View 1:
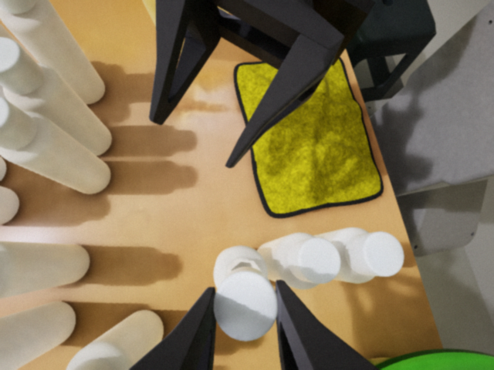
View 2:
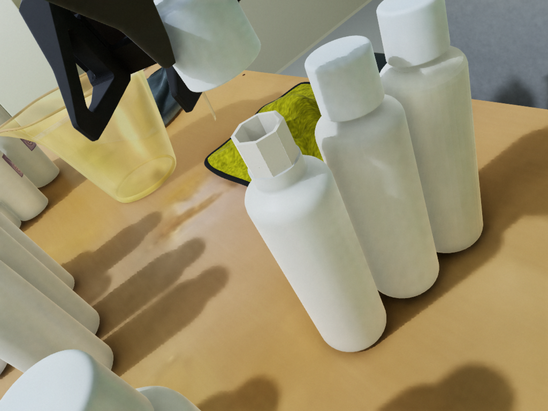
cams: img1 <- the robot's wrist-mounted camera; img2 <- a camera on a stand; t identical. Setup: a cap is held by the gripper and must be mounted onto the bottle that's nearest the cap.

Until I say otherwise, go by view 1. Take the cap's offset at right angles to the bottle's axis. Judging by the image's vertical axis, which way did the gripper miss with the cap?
Down

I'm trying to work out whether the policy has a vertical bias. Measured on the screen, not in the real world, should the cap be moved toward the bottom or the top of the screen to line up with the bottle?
Top

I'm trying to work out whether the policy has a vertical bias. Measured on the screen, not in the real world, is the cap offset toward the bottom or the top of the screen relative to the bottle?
Bottom

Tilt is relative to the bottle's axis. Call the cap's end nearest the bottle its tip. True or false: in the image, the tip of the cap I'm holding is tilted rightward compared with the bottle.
True

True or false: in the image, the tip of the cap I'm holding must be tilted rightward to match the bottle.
False

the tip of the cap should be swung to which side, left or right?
left

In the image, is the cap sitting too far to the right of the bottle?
No

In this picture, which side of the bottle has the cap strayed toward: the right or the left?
It has strayed toward the left.
